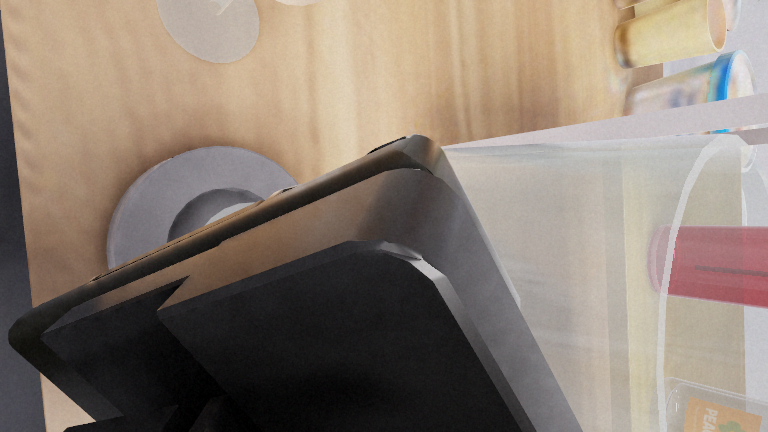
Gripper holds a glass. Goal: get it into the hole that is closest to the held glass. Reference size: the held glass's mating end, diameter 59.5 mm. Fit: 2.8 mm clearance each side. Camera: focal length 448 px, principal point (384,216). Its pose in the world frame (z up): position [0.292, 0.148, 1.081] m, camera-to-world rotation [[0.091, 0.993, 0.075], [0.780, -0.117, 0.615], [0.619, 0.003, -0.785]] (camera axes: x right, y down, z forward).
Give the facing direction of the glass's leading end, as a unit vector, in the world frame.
[0.02, 0.00, -1.00]
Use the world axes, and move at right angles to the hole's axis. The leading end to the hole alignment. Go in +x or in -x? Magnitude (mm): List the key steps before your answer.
Move down in the image ≈ -5.2 mm, along [0.94, -0.34, 0.00]
Move away from the camera ≈ -3.6 mm, along [0.34, 0.94, 0.00]
x: -5.2 × 0.94 + -3.6 × 0.34 = -6.1 mm
Final answer: -x, 6.1 mm
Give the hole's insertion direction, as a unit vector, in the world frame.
[0.00, 0.00, -1.00]
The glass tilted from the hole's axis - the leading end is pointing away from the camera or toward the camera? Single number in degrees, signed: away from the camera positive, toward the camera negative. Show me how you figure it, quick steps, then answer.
If it were straight, the glass would be seen about 23° from end-on
It's seen about 22° from end-on
Its back end leans 23 - 22 = 1° toward the camera, so its leading end points away from the camera
Final answer: 1
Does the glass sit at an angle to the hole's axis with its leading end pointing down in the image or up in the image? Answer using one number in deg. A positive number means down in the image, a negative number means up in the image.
1
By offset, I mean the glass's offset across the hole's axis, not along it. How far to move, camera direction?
3.6 mm toward the camera.
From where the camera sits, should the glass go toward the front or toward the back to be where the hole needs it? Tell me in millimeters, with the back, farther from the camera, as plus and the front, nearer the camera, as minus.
-3.6 mm
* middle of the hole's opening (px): (230,246)
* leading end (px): (252,261)
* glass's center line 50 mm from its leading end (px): (297,268)
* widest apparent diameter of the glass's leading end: 120 px
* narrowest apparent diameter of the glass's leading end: 113 px
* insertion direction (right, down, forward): [-0.62, 0.00, 0.79]
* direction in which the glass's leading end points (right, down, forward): [-0.62, 0.02, 0.79]
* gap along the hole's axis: 24.4 mm
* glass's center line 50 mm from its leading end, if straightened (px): (298,270)
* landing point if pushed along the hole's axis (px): (235,257)
